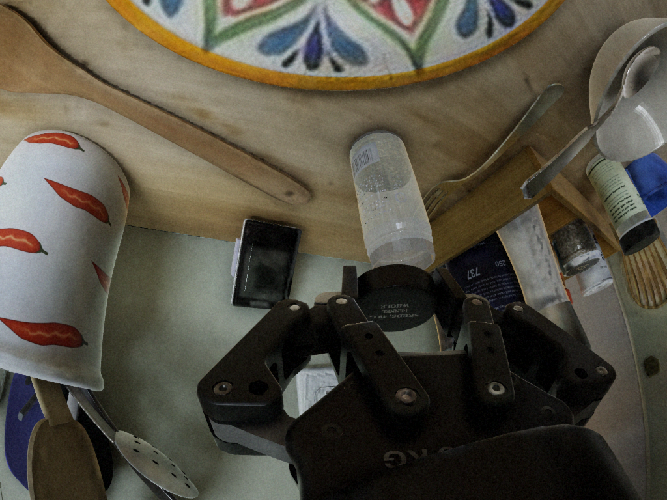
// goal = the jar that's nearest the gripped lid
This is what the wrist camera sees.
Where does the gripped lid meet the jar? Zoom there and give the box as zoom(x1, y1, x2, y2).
zoom(280, 190, 490, 400)
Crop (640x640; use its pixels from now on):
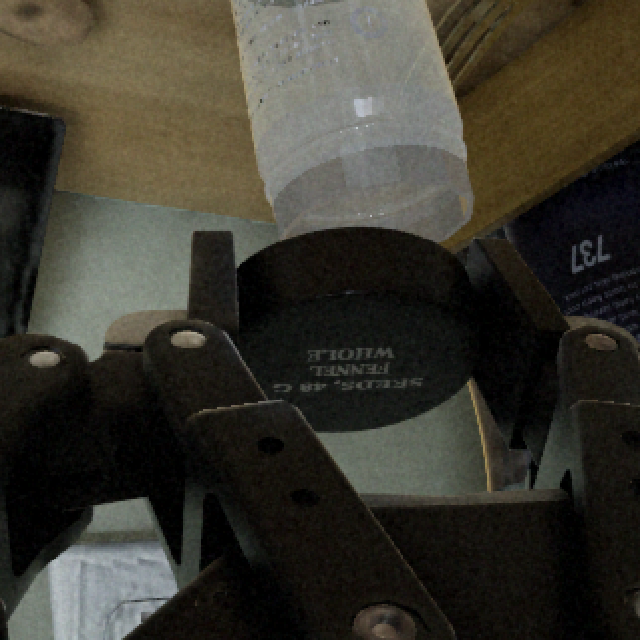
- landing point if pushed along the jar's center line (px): (325, 206)
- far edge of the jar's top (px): (382, 262)

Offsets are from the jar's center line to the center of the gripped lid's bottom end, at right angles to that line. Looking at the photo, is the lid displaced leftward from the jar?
Yes

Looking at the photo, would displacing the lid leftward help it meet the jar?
No
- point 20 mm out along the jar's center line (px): (396, 318)

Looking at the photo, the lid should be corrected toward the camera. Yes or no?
No

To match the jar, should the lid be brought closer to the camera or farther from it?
Farther

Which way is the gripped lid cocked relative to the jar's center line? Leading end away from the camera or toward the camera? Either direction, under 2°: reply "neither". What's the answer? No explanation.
away
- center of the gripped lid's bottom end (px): (344, 309)
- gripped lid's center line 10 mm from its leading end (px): (348, 355)
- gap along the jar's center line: 21.0 mm
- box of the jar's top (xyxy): [280, 179, 474, 267]
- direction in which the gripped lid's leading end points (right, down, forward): [0.05, -0.73, 0.68]
